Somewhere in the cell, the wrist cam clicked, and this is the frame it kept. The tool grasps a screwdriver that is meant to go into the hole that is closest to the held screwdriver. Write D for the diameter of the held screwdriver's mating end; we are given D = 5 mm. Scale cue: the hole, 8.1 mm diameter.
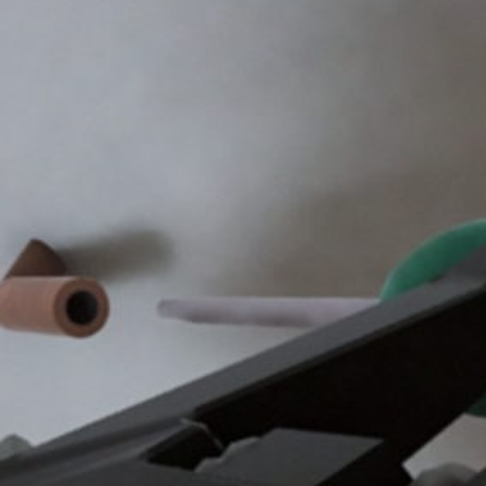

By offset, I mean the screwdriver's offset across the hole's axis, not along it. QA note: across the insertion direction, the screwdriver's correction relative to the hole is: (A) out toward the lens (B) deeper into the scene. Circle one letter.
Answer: B
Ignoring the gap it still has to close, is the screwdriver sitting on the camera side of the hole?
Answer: Yes
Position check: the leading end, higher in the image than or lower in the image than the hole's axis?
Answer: higher
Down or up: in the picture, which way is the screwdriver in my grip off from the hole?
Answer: up
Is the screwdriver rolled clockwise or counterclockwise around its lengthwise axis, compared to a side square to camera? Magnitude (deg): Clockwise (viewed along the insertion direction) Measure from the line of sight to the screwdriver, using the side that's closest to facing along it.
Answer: 3° clockwise
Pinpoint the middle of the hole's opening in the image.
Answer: (82, 308)
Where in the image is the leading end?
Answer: (158, 309)
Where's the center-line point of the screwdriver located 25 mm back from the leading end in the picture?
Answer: (226, 310)
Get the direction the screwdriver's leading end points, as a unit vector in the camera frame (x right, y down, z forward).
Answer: [-0.63, -0.02, 0.78]
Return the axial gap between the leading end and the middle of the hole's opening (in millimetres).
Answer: 43.4
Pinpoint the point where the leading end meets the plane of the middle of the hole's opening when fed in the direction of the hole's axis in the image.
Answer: (66, 304)
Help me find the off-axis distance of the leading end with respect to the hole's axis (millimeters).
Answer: 3.8
